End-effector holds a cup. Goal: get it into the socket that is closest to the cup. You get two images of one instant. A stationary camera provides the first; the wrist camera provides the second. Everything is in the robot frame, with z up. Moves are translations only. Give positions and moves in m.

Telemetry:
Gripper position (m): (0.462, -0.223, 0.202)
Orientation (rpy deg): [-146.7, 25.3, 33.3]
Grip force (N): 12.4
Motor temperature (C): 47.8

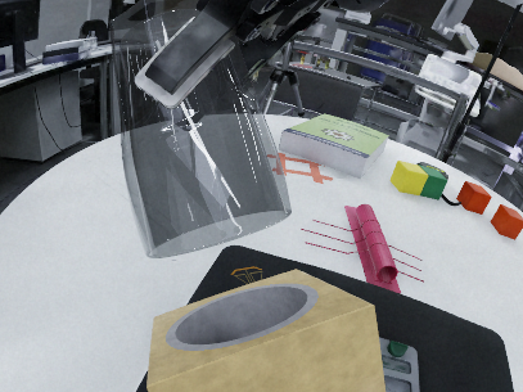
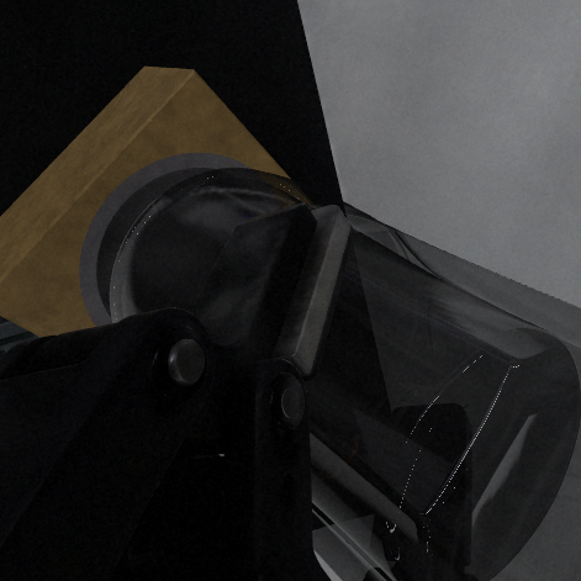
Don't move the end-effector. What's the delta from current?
(0.000, 0.000, 0.000)
